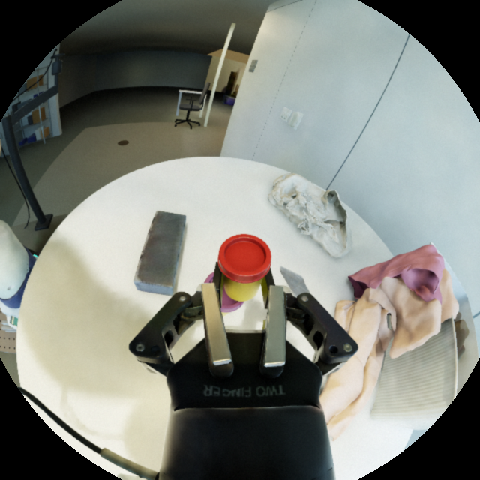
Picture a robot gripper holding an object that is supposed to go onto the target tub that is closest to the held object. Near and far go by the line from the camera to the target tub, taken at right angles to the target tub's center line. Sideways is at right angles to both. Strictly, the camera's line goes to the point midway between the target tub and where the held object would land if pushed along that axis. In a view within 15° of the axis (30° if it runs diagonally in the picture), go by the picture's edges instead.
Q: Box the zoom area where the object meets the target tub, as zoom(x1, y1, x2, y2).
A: zoom(190, 220, 310, 340)
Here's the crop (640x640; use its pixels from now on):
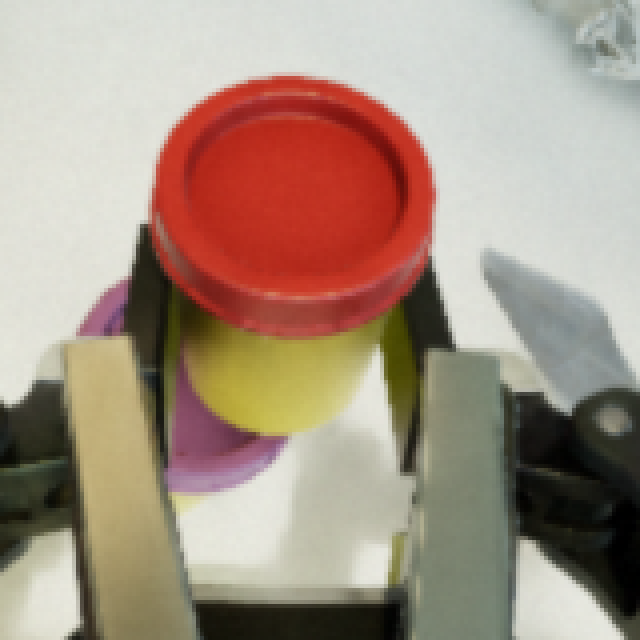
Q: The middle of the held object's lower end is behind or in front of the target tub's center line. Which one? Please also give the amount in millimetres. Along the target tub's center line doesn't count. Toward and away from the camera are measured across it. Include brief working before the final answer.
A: Leading end at (276, 352), target tub at (194, 364)
Gap along the axis ≈ 8.3 mm
Pushed straight on, it lands at (264, 369)
Its miss has a component of 31.9 px away from the viewer
Scale that way ≈ 4.37 px/mm
Offset = 31.9 / 4.37 = 7.3 mm
=> behind, 7.3 mm
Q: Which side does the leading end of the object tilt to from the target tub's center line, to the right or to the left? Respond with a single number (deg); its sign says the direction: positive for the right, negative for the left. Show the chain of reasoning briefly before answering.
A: Leading end at (276, 352)
50 mm back along its center line: (293, 204)
If it were straight, that would be at (368, 216)
The difference has a component of 70.9 px to the left
At about 6.51 px/mm, that's 70.9 / 6.51 = 10.9 mm
Its top leans asin(10.9 / 50) = 13° that way, so its leading end points to the right
=> 13
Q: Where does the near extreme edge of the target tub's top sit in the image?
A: (134, 456)
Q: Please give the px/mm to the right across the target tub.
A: 5.0
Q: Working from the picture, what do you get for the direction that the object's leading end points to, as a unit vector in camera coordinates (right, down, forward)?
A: [-0.04, 0.66, 0.75]
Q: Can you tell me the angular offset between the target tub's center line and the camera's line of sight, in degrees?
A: 27°
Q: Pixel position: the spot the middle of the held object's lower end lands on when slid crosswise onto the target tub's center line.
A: (204, 346)
